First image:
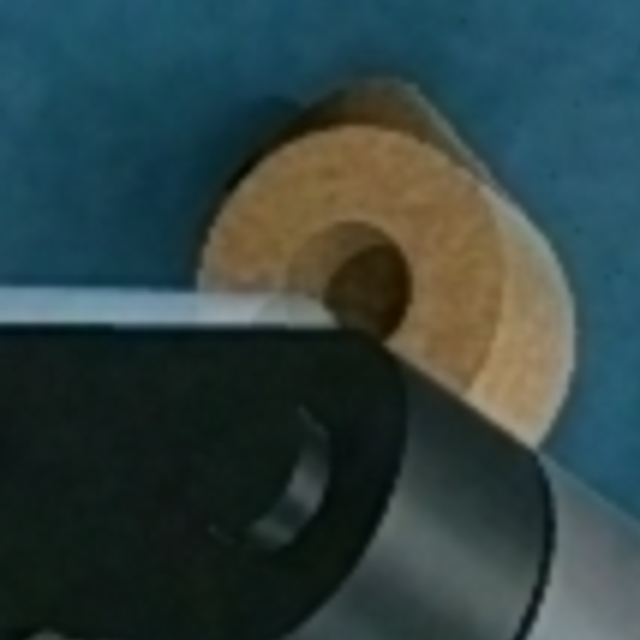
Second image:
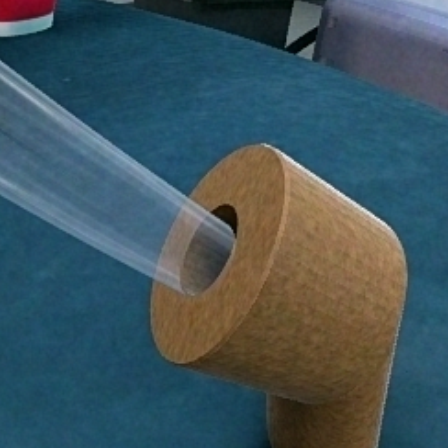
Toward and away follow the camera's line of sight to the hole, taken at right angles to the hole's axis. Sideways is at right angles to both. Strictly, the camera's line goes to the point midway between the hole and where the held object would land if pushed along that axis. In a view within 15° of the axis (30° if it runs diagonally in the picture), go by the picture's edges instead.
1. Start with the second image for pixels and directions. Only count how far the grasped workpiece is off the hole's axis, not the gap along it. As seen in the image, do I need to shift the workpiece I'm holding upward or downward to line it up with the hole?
upward
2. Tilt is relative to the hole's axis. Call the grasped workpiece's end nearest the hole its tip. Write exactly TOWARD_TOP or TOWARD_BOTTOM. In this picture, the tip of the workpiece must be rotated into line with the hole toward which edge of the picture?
TOWARD_TOP
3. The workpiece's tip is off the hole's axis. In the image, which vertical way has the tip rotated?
Down
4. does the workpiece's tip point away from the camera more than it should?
yes
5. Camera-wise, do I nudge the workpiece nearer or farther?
farther
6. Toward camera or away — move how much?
8 mm away from the camera.
